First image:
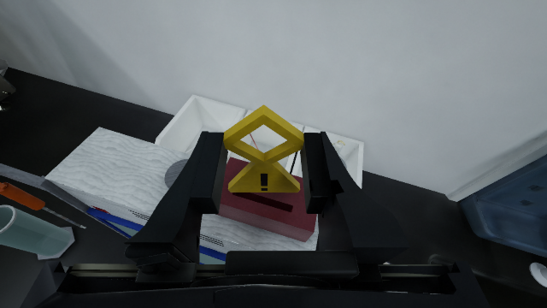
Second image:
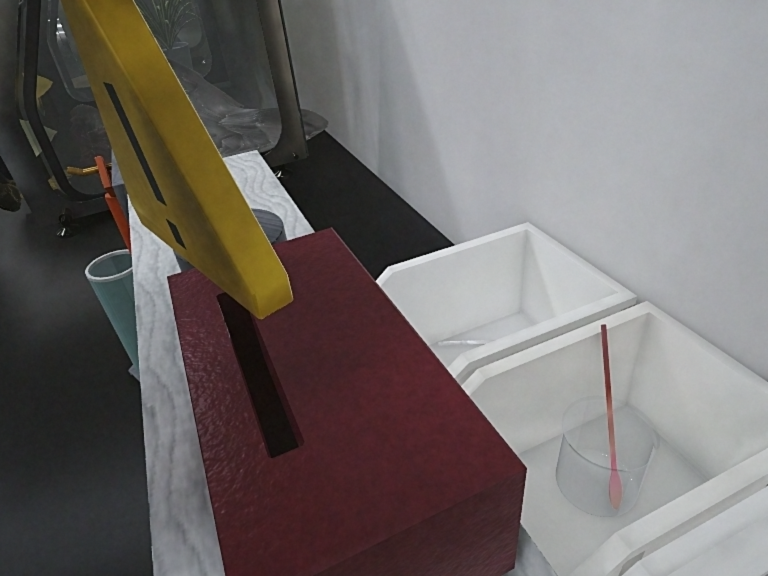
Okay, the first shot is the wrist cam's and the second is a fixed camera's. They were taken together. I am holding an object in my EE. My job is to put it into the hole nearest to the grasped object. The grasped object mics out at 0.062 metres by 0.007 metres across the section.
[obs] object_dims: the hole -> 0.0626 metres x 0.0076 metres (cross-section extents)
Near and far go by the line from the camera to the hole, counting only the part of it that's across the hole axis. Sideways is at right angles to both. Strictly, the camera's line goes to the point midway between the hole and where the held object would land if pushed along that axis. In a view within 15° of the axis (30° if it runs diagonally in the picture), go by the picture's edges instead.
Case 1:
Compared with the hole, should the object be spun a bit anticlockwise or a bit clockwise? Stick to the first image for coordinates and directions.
clockwise

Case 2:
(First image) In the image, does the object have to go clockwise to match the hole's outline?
Yes.

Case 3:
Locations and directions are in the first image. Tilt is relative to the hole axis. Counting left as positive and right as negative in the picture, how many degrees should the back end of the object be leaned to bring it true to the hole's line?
-3°

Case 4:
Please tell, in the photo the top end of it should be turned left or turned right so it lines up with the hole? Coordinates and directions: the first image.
right

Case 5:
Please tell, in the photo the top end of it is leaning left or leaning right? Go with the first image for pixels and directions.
left

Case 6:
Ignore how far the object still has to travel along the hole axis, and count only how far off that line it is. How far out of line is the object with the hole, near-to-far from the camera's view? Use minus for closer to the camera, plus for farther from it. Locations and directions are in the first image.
-2.8 mm

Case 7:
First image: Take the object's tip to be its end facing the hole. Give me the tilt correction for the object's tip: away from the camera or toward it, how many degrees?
Toward the camera, 3°
